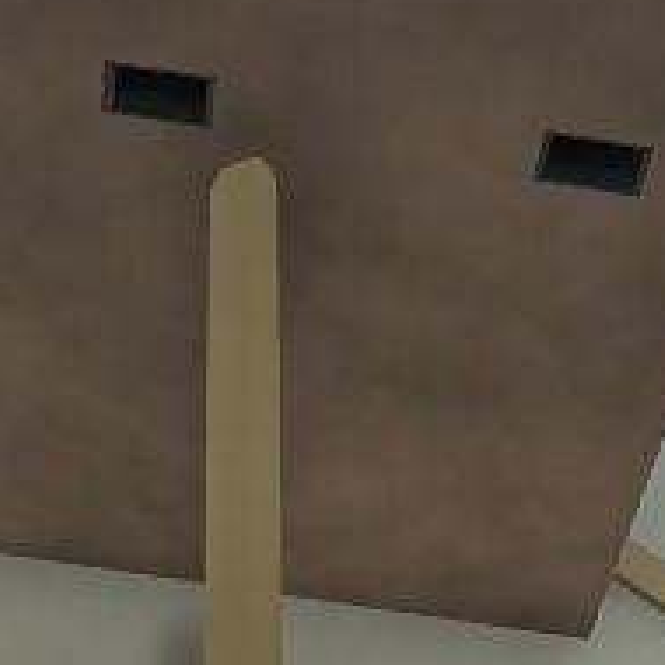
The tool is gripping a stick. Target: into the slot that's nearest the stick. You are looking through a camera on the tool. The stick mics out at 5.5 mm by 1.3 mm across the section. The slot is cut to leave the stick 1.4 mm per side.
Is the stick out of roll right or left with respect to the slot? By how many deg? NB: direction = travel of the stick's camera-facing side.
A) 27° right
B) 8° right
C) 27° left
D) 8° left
C
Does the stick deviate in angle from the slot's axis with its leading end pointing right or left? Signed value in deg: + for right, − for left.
-6
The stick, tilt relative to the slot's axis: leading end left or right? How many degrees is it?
left, 6°
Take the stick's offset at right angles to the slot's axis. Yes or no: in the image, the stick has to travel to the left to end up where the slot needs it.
Yes
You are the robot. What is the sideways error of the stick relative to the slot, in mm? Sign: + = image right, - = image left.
+8 mm
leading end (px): (243, 168)
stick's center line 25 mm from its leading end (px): (243, 383)
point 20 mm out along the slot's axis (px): (128, 251)
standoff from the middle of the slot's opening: 9 mm
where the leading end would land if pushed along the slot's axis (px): (253, 104)
